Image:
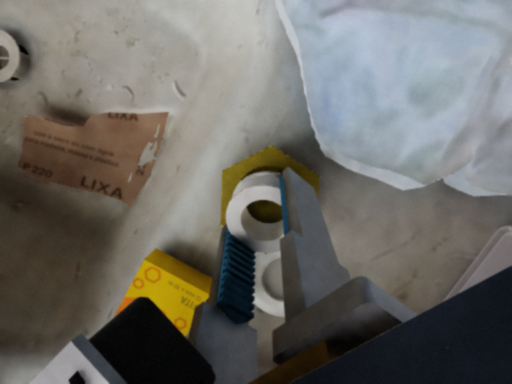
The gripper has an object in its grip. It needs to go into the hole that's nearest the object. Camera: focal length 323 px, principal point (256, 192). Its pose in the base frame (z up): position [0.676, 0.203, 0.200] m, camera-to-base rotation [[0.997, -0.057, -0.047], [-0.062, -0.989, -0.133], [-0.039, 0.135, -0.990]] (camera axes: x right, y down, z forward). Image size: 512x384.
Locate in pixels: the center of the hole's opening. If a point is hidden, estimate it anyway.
(269, 201)

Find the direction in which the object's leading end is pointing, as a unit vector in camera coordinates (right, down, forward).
[0.13, -0.45, 0.88]

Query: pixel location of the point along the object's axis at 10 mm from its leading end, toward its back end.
(265, 214)

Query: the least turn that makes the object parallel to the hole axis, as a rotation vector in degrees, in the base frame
[-19, 7, 0]

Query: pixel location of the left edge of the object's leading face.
(232, 202)

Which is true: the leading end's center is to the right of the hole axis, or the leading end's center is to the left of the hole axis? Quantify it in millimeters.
left, 1 mm

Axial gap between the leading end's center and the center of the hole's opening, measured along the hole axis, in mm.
Hard to tell when looking along the axis: probably 0 to 13 mm. A look from the side would help.

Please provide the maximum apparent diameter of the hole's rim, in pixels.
71 px

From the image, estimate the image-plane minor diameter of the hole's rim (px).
69 px

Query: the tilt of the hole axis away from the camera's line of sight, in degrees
9°

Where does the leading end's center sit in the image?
(267, 204)

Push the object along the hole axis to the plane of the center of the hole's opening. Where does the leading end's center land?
(267, 201)

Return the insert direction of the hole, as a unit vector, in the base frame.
[0.00, 0.00, -1.00]

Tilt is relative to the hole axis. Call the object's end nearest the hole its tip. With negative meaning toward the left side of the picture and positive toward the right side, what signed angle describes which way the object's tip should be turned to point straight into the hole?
-5°

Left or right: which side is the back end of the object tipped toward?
Left

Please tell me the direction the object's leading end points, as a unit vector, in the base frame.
[0.11, 0.33, -0.94]

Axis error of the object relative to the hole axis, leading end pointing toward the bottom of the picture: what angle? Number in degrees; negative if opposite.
-19

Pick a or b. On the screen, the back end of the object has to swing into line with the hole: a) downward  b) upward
b
